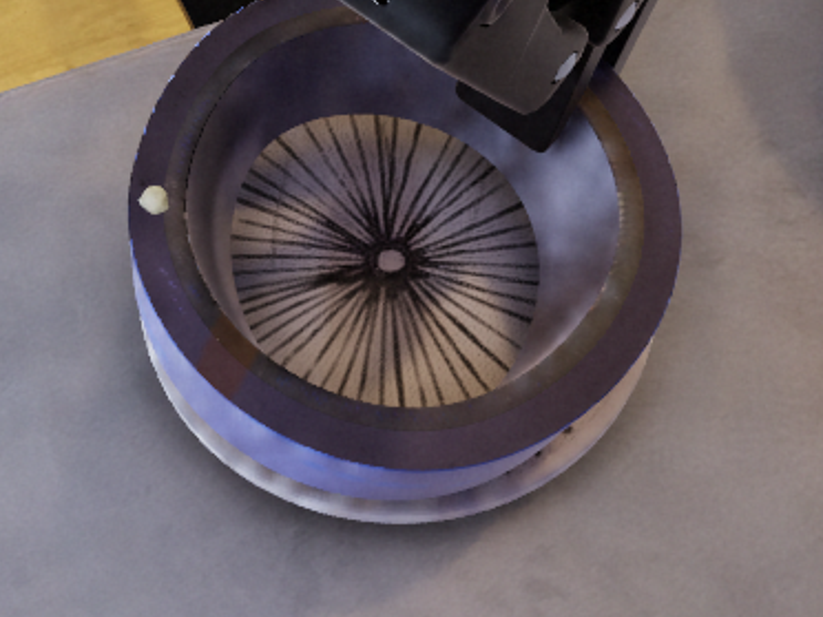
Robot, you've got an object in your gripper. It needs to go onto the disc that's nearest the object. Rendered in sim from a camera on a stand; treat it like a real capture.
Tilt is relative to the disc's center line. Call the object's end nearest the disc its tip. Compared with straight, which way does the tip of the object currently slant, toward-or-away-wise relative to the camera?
Away from the camera
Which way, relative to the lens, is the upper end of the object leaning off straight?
Toward the lens
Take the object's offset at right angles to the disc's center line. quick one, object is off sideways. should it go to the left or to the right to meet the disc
to the right
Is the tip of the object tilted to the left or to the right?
The tip is tilted to the left.
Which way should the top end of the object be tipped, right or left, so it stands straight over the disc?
It should be tipped left.
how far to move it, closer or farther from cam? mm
farther, 1.7 mm
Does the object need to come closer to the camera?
No.
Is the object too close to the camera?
Yes.
